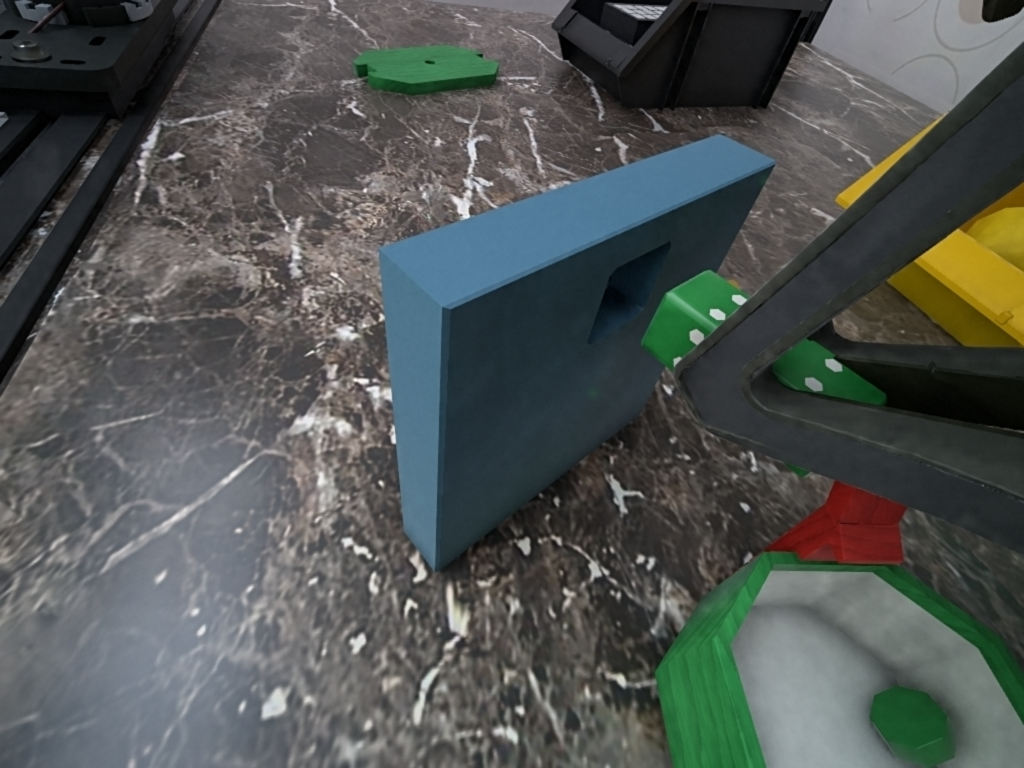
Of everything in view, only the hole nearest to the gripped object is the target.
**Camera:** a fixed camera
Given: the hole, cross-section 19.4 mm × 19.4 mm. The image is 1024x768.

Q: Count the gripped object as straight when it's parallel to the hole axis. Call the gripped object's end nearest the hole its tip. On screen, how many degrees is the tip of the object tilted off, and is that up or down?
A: 2.3°, up
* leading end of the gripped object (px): (672,306)
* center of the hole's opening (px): (628,294)
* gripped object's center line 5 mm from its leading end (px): (692,322)
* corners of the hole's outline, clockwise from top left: (611,270), (673,239), (641,313), (585,347)
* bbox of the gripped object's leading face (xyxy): [636, 265, 709, 346]
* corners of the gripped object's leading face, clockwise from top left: (663,290), (709,265), (679,320), (636,346)
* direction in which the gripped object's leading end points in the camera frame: [-0.64, -0.65, 0.41]
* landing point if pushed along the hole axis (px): (635,281)
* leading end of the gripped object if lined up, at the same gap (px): (664,320)
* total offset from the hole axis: 3.2 mm
